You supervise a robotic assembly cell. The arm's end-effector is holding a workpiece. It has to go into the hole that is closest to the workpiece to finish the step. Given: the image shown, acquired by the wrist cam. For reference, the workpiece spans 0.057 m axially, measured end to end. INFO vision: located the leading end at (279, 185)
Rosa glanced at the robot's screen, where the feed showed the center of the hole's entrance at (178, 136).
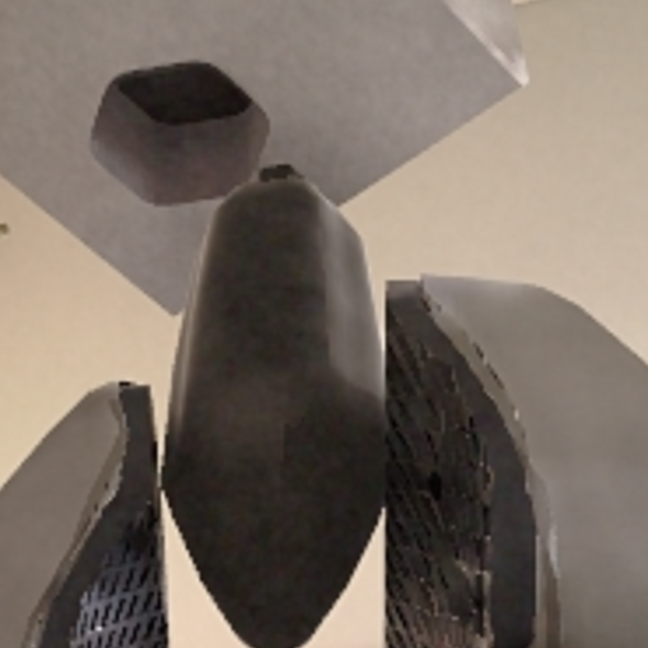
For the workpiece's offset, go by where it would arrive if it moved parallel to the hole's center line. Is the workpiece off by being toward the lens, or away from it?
Away from the lens, 2.3 mm.

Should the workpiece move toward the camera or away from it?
toward

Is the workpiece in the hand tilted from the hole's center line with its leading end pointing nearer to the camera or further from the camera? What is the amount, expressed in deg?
1° further

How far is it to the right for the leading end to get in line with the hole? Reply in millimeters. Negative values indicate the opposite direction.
-10.8

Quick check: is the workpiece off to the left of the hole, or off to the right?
It's off to the right.
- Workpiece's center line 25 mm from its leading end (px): (277, 349)
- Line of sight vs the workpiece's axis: 37°
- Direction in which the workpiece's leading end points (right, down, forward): [0.04, -0.60, 0.80]
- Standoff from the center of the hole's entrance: 4.3 mm
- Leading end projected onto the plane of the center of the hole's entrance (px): (279, 160)
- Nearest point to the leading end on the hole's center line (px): (176, 160)
